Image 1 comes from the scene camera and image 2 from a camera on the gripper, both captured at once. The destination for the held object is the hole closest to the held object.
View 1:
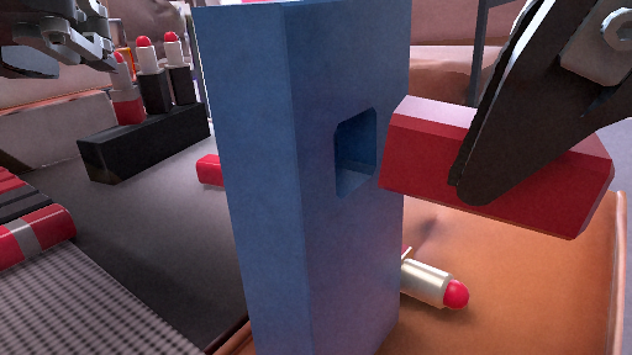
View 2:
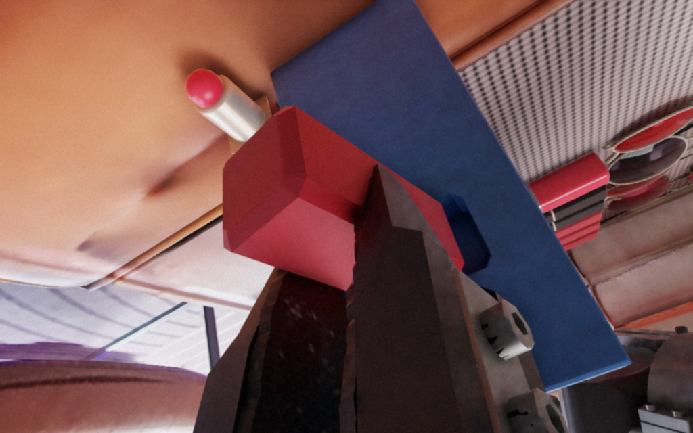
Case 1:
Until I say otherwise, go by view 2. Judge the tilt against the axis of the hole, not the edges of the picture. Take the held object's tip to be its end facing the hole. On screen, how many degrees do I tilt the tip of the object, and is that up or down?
4.5°, up
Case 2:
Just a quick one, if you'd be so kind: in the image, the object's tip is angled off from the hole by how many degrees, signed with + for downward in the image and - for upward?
+4.5°
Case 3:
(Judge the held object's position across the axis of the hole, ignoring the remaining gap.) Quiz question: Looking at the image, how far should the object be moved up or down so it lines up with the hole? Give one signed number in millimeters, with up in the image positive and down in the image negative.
+5 mm
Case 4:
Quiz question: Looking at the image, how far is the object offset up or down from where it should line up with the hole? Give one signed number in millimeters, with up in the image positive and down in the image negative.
-5 mm
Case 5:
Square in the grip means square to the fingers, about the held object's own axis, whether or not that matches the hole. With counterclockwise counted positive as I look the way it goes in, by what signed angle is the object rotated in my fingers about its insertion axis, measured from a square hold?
-1.7°
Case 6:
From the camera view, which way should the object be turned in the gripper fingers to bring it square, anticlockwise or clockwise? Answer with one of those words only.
anticlockwise
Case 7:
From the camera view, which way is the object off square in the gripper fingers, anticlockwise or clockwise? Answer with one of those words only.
clockwise
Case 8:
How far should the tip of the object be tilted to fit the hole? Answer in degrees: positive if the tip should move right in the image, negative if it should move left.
-16.6°
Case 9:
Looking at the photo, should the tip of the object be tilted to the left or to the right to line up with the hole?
To the left.
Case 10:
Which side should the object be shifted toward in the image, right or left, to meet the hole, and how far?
Right, 3 mm
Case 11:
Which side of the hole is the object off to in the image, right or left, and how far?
Left, 3 mm
